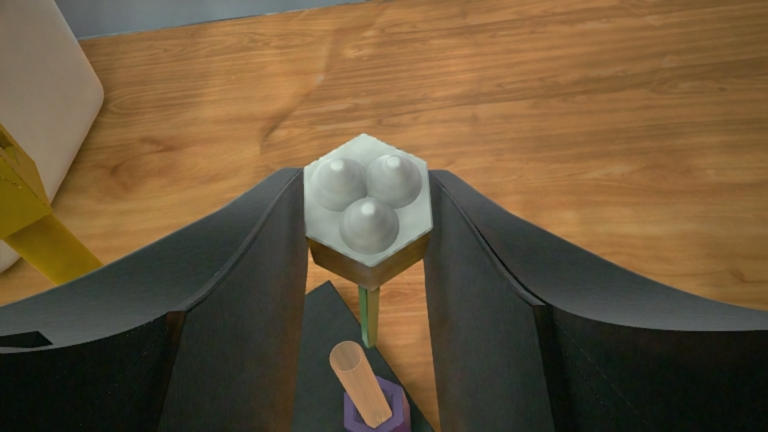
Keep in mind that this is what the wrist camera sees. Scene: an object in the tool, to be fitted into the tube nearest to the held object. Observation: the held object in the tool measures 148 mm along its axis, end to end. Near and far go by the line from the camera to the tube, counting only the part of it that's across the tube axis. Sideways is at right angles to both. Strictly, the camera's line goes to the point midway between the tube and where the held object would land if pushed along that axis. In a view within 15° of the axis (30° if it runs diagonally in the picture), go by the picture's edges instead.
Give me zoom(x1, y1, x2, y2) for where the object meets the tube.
zoom(290, 270, 440, 420)
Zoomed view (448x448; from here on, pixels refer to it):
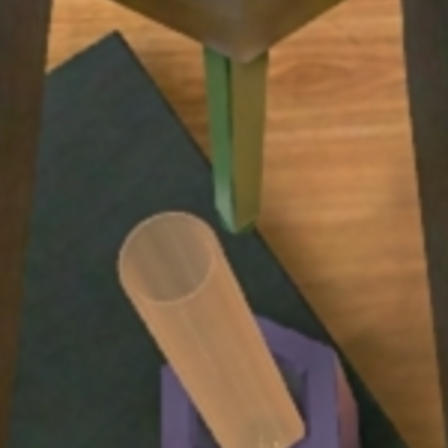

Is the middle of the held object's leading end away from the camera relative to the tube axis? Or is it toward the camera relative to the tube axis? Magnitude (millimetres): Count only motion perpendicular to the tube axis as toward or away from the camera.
0 mm

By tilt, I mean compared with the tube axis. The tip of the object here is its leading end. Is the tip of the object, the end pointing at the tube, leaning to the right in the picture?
No

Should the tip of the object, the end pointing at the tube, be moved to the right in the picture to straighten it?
Yes

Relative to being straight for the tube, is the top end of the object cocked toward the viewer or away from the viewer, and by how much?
Toward the viewer, 18.9°
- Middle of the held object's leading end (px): (238, 217)
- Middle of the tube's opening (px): (168, 259)
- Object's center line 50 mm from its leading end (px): (237, 136)
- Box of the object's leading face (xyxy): [221, 199, 256, 235]
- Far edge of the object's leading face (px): (231, 201)
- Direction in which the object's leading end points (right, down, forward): [-0.02, 0.35, 0.94]
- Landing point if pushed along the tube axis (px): (240, 221)
